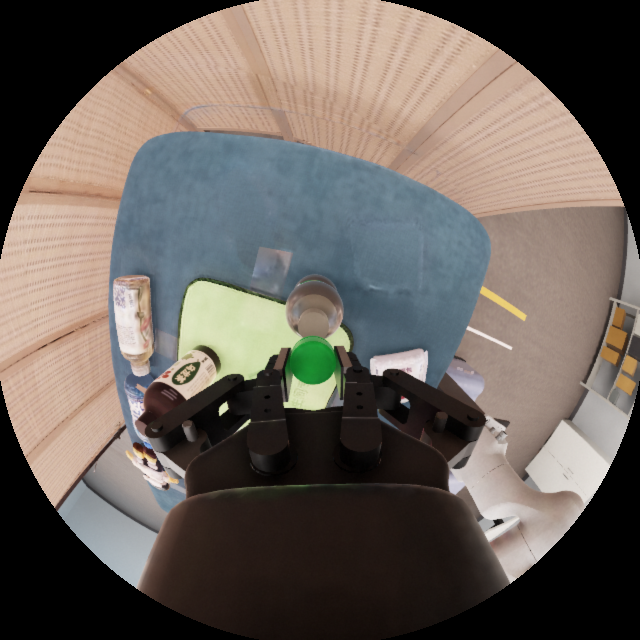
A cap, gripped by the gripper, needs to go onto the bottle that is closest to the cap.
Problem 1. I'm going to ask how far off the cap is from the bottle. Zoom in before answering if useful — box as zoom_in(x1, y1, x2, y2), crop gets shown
zoom_in(260, 270, 370, 380)
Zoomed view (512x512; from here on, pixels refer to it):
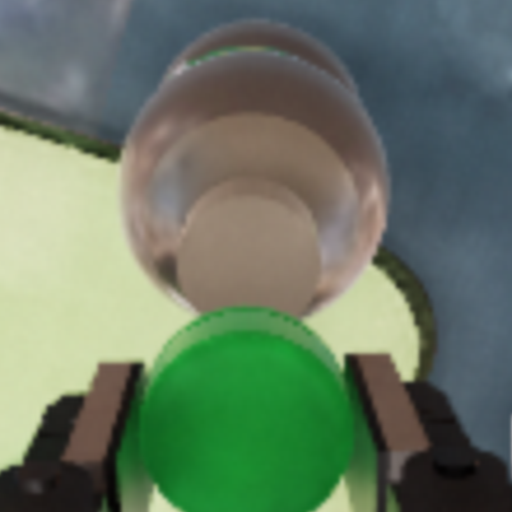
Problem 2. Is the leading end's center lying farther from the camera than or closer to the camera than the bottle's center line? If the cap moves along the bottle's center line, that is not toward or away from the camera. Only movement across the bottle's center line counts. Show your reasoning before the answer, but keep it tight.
Leading end at (246, 402), bottle at (248, 267)
Gap along the axis ≈ 31.0 mm
Pushed straight on, it lands at (249, 327)
Its miss has a component of 60.6 px farther from the camera
Scale that way ≈ 5.28 px/mm
Offset = 60.6 / 5.28 = 11.5 mm
Answer: Farther
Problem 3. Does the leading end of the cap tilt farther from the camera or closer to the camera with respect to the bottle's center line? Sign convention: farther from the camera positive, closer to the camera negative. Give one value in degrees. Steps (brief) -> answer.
If it were straight, the cap would be seen about 26° from end-on
It's seen about 17° from end-on
Its tail end leans 26 - 17 = 9° closer to the camera, so its leading end points farther from the camera
Answer: +9
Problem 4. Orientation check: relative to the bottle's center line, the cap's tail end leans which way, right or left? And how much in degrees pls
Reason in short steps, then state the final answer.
Leading end at (246, 402)
10 mm back along its center line: (246, 422)
If it were straight, that would be at (245, 432)
The difference has a component of 1.0 px right
At about 6.99 px/mm, that's 1.0 / 6.99 = 0.1 mm
Its tail end leans asin(0.1 / 10) = 1° that way, so its leading end points left
Answer: Right, 1°
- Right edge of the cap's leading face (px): (346, 405)
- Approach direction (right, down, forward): [-0.01, -0.28, 0.96]
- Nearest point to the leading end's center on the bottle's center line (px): (245, 332)
